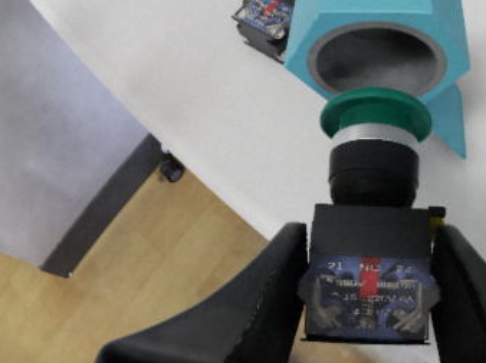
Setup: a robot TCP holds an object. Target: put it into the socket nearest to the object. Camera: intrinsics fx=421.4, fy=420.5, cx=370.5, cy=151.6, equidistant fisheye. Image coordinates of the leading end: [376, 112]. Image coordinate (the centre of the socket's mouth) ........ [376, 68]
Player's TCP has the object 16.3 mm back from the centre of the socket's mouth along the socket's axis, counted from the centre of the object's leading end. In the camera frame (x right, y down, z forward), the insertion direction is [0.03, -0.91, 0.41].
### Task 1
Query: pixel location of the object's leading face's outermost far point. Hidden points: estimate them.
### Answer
[375, 135]
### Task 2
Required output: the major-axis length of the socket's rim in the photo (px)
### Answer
122 px
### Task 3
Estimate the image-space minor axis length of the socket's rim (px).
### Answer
72 px
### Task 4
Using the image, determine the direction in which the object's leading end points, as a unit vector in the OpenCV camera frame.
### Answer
[0.05, -0.90, 0.43]
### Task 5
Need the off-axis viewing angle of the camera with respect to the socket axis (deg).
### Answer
54.1°
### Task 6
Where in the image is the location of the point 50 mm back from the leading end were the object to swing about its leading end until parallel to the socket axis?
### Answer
[372, 257]
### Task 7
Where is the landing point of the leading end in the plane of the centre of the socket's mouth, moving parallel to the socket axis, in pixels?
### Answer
[377, 73]
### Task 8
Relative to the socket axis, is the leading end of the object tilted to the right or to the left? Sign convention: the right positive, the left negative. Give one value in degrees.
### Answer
1.2
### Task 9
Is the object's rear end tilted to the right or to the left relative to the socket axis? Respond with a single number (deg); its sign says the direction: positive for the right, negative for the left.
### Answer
-1.2
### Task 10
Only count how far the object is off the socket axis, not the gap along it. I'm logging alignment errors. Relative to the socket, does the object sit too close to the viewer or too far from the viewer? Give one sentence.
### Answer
It sits too far from the viewer.
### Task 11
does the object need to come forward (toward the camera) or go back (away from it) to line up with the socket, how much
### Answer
forward, 3.4 mm
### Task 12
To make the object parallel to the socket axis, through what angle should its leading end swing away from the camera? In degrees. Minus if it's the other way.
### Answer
-1.2
